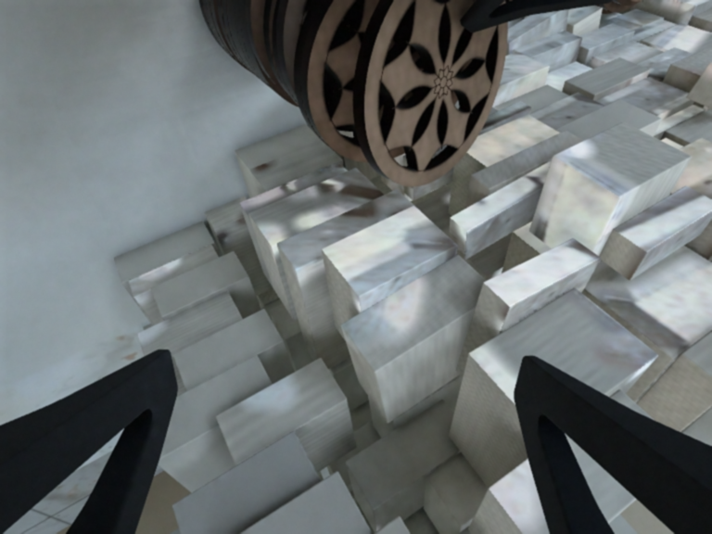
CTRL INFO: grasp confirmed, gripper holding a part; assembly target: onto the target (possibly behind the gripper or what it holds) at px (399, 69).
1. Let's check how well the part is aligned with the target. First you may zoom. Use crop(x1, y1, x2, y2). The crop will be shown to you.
crop(210, 0, 590, 380)
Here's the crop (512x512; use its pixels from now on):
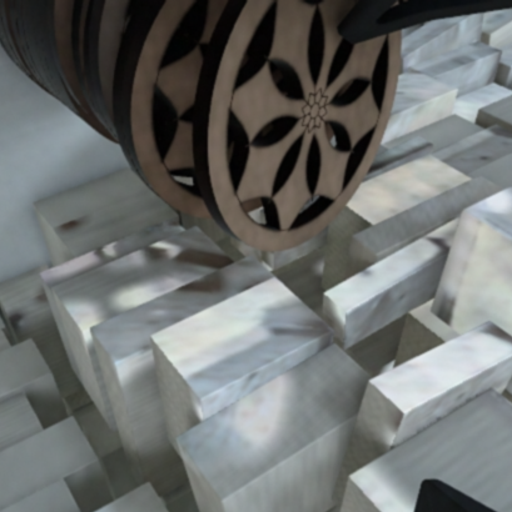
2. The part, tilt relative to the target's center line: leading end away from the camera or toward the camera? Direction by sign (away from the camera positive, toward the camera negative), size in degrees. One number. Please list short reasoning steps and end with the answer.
If it were straight, the part would be seen about 46° from end-on
It's seen about 53° from end-on
Its tail end leans 53 - 46 = 7° away from the camera, so its leading end points toward the camera
Final answer: -7
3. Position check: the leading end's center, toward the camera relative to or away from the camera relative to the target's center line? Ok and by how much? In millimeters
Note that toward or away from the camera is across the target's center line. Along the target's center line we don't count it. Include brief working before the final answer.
Leading end at [298, 106], target at [254, 94]
Gap along the axis ≈ 25.0 mm
Pushed straight on, it lands at [267, 88]
Its miss has a component of 8.1 px away from the camera
Scale that way ≈ 1.51 px/mm
Offset = 8.1 / 1.51 = 5.4 mm
Final answer: 5.4 mm away
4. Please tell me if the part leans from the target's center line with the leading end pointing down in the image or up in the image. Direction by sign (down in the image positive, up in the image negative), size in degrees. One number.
12
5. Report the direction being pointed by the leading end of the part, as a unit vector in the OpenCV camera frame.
[-0.68, -0.44, 0.59]
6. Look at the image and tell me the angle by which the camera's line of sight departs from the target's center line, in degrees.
42
